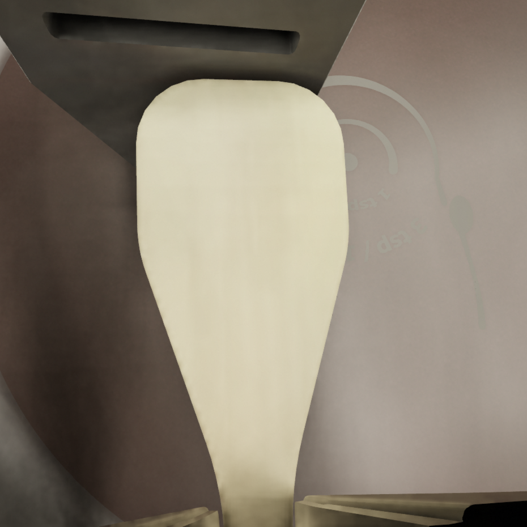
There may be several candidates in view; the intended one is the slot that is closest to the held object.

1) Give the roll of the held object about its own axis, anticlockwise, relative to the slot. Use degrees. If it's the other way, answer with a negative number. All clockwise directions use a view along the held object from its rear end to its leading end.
1
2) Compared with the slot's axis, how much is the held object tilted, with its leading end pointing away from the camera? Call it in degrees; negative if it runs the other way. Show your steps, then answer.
If it were straight, the held object would be seen about 56° from end-on
It's seen about 64° from end-on
Its rear end leans 64 - 56 = 8° further from the camera, so its leading end points nearer to the camera
So: -8
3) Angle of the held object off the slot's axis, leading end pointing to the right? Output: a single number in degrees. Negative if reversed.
-1
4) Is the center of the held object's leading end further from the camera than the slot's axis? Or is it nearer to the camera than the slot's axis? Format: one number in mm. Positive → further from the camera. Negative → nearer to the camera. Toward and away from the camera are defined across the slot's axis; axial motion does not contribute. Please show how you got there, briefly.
Leading end at (240, 81), slot at (177, 35)
Gap along the axis ≈ 2.2 mm
Pushed straight in, it lands at (240, 68)
Its miss has a component of 30.6 px further from the camera
Scale that way ≈ 5.02 px/mm
Offset = 30.6 / 5.02 = 6.1 mm
So: 6.1
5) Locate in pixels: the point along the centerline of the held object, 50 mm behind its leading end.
(255, 459)
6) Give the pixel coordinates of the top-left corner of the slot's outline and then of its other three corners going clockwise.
(38, 11), (302, 31), (294, 54), (51, 38)
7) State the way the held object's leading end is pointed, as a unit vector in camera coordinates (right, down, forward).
[-0.04, -0.99, 0.10]
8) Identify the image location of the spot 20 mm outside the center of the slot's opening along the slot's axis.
(176, 188)
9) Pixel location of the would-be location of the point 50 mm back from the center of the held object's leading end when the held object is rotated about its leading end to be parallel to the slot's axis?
(252, 481)
